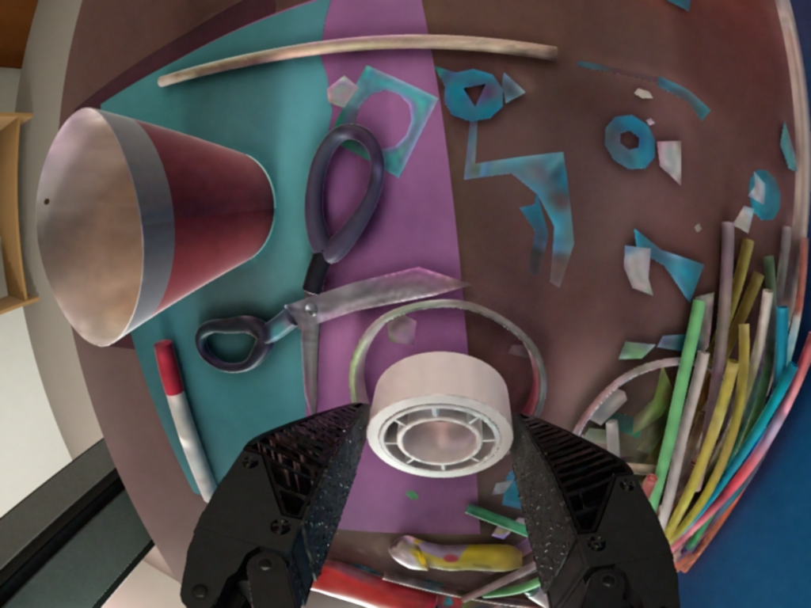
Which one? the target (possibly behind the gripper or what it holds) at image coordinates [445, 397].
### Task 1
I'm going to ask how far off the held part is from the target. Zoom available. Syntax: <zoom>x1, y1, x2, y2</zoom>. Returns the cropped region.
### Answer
<zoom>270, 170, 620, 520</zoom>
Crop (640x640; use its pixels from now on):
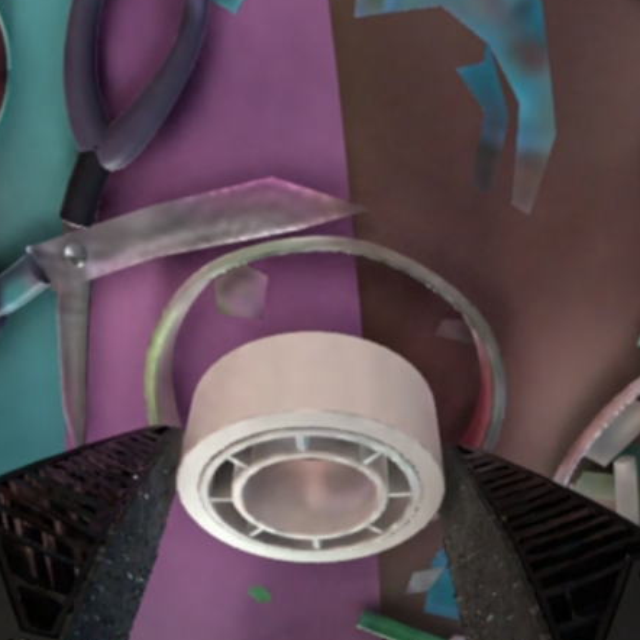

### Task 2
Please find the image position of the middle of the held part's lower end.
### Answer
[313, 421]

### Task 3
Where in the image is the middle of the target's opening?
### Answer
[320, 415]

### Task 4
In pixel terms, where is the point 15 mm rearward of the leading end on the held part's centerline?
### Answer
[310, 477]

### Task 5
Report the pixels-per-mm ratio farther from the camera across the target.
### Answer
3.7

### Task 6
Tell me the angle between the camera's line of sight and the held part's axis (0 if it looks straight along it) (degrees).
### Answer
49

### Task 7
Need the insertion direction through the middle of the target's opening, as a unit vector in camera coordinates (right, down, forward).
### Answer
[0.18, -0.27, 0.95]

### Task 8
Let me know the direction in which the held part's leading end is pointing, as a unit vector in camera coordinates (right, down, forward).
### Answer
[0.10, -0.56, 0.82]

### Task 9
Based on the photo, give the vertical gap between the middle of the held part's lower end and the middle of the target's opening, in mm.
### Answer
12

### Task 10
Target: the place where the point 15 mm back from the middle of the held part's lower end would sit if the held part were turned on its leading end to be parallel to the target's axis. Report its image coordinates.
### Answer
[305, 460]

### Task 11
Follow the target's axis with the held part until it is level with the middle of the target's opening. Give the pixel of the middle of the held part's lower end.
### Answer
[318, 394]

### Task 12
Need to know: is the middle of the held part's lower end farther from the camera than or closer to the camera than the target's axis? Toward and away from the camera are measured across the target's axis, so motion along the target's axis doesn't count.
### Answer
Closer

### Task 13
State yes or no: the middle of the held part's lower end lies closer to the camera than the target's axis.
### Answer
Yes

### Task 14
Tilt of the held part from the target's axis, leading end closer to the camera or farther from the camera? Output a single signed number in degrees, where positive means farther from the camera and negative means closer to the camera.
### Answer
-17

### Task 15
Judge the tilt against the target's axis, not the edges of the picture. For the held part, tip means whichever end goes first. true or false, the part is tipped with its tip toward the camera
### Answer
true

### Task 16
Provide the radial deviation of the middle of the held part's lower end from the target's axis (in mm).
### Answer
6
